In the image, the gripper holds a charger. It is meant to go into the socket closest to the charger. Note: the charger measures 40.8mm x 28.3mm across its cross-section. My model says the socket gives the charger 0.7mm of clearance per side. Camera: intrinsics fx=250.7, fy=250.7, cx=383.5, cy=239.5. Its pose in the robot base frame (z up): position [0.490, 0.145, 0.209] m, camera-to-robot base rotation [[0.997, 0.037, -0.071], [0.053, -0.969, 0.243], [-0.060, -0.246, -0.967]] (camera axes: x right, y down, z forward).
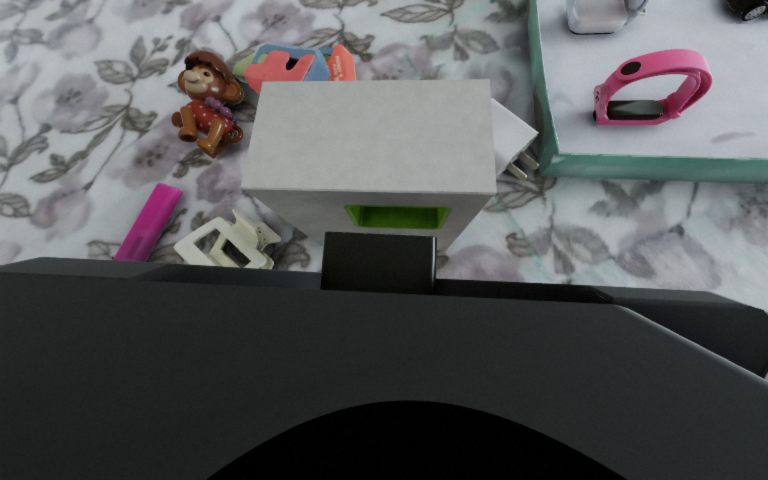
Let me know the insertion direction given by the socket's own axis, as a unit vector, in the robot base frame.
[0.00, 1.00, 0.00]
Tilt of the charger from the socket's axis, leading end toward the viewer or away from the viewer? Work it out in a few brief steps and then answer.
If it were straight, the charger would be seen about 76° from end-on
It's seen about 82° from end-on
Its back end leans 82 - 76 = 6° away from the viewer, so its leading end points toward the viewer
Answer: Toward
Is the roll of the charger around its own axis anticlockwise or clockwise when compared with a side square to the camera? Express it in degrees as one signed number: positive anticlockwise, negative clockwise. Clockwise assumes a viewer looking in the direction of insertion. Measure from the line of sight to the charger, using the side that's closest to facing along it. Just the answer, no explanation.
1
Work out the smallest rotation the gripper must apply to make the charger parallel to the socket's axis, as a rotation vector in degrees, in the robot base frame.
[-6, 0, 0]
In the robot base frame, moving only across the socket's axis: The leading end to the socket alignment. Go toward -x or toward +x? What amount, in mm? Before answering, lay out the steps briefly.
Move to the right ≈ 6.7 mm, along [1.00, 0.00, -0.05]
Move away from the viewer ≈ 17.0 mm, along [-0.05, 0.00, -1.00]
x: 6.7 × 1.0 + 17.0 × -0.05 = 5.8 mm
Answer: +x, 5.8 mm
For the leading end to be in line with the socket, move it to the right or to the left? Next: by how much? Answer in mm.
Right, 6.7 mm
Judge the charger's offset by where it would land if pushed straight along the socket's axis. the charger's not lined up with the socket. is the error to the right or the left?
to the left
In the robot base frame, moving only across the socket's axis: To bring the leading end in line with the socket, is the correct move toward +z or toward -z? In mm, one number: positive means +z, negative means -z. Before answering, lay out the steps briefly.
Move to the right ≈ 6.7 mm, along [1.00, 0.00, -0.05]
Move away from the viewer ≈ 17.0 mm, along [-0.05, 0.00, -1.00]
z: 6.7 × -0.05 + 17.0 × -1.0 = -17.3 mm
Answer: -17.3
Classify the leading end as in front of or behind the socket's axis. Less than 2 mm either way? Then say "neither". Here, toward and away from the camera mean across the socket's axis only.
In front
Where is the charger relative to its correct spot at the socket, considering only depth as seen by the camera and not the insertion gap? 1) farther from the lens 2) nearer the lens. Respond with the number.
2
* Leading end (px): (381, 238)
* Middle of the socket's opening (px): (397, 218)
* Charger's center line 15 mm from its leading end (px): (379, 276)
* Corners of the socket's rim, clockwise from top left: (348, 206), (446, 208), (436, 228), (359, 226)
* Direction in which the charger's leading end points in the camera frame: [0.05, -0.99, 0.14]
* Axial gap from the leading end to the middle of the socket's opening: 14.9 mm
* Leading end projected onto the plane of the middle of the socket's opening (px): (383, 204)
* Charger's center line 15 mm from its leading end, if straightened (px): (379, 275)
